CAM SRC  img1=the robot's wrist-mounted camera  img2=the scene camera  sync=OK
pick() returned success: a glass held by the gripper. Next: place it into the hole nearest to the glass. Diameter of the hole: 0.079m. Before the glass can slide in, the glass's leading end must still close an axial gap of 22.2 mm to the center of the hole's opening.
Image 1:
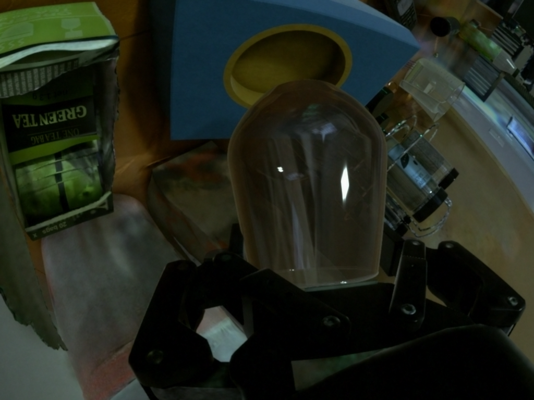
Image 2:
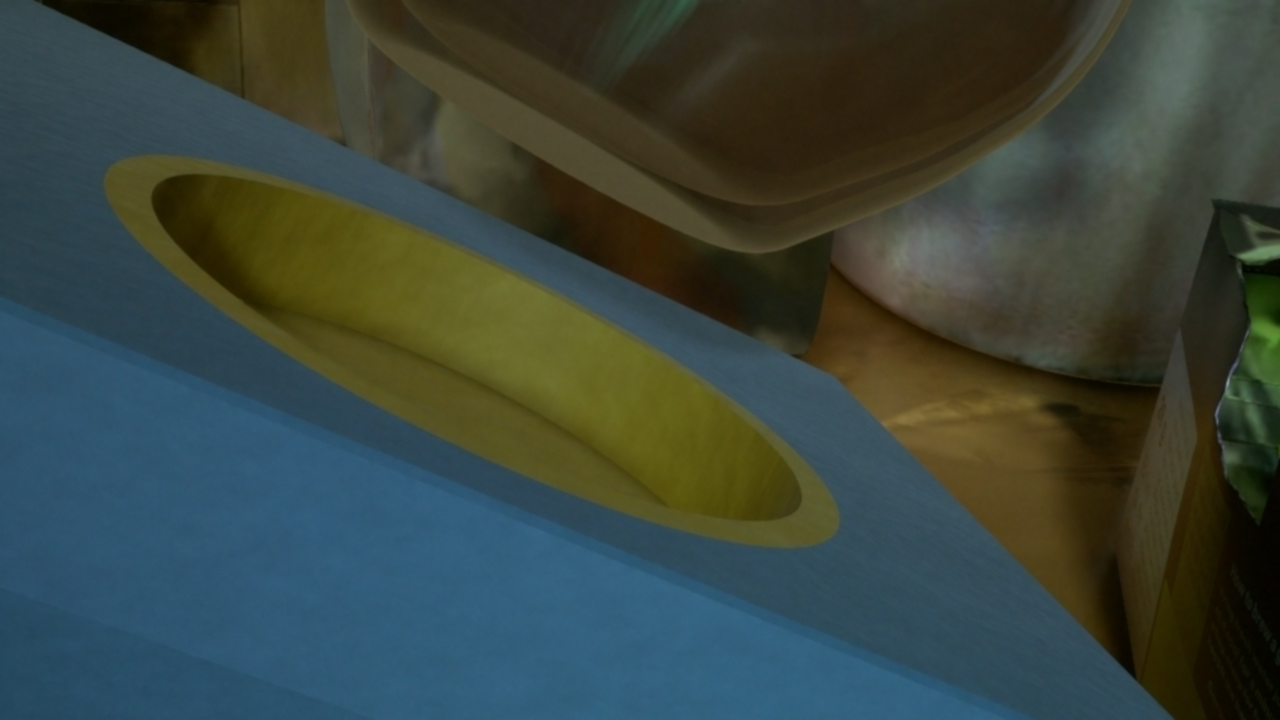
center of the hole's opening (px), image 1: (289, 75)
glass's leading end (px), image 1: (302, 100)
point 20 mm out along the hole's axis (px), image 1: (296, 97)
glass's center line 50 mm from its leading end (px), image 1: (309, 175)
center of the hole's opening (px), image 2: (493, 334)
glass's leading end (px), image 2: (555, 147)
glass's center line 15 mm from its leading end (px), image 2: (622, 27)
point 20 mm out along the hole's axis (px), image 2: (571, 176)
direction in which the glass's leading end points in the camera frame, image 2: [-0.49, 0.87, 0.01]
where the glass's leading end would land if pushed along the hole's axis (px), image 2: (468, 324)
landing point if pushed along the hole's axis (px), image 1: (294, 75)
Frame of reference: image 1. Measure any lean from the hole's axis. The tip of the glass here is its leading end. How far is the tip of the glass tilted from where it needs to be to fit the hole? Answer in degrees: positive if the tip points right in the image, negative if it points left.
+9°
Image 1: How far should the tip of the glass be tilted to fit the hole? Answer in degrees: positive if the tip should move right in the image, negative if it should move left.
-9°
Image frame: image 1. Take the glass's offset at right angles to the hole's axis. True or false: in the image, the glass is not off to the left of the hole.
True
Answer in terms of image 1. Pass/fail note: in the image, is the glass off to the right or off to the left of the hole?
Off to the right
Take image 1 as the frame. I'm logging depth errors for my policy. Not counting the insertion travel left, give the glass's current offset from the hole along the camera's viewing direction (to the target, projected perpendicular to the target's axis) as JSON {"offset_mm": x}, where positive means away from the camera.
{"offset_mm": 1}
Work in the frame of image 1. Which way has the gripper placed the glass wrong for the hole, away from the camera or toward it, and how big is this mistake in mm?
Away from the camera, 1 mm.
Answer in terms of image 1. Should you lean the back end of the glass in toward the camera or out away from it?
toward
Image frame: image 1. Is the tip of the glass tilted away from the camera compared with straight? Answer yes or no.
no
